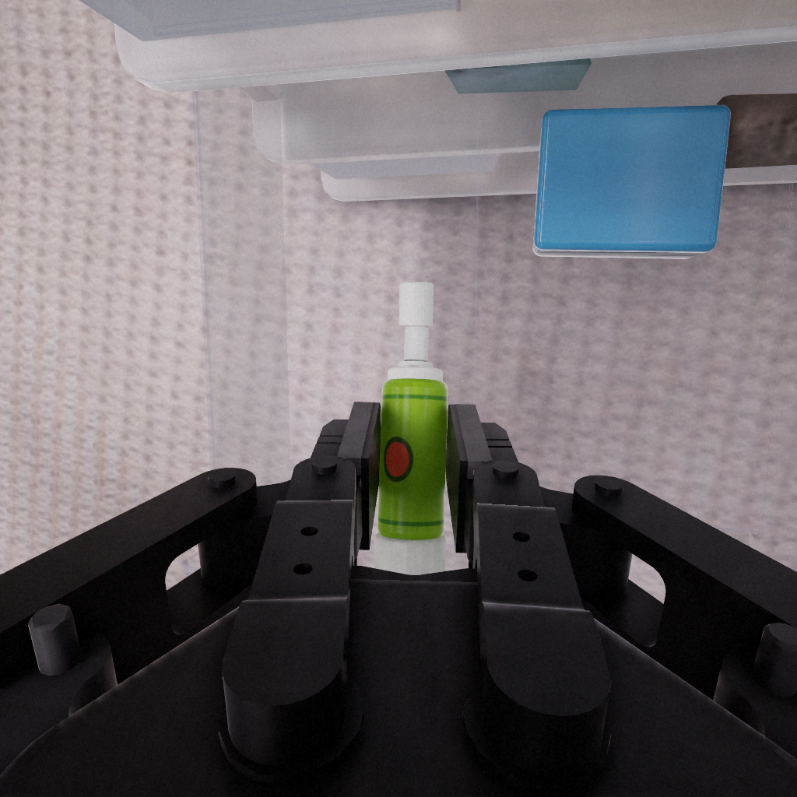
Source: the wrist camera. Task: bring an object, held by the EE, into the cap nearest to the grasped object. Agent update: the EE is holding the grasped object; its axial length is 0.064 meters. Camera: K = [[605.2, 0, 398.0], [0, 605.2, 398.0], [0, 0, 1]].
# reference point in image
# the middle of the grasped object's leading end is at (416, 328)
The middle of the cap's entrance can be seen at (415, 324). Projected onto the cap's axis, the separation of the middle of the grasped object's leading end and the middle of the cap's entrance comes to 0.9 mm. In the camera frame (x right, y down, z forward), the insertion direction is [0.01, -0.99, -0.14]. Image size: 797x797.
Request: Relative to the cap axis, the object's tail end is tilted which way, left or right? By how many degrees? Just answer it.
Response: Left, 0.7°

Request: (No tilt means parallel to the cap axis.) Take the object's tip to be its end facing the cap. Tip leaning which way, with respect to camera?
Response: Away from the camera.

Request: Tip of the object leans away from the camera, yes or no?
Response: Yes

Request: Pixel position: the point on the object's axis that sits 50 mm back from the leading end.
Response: (411, 515)

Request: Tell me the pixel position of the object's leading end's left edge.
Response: (404, 328)

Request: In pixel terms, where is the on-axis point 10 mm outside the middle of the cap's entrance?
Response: (415, 361)

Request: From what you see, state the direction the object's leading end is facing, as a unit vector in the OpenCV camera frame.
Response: [0.03, -1.00, 0.06]

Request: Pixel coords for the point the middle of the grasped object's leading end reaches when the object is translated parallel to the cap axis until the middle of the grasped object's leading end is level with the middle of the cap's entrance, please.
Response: (416, 325)

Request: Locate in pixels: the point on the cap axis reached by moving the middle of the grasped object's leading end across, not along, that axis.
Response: (415, 328)
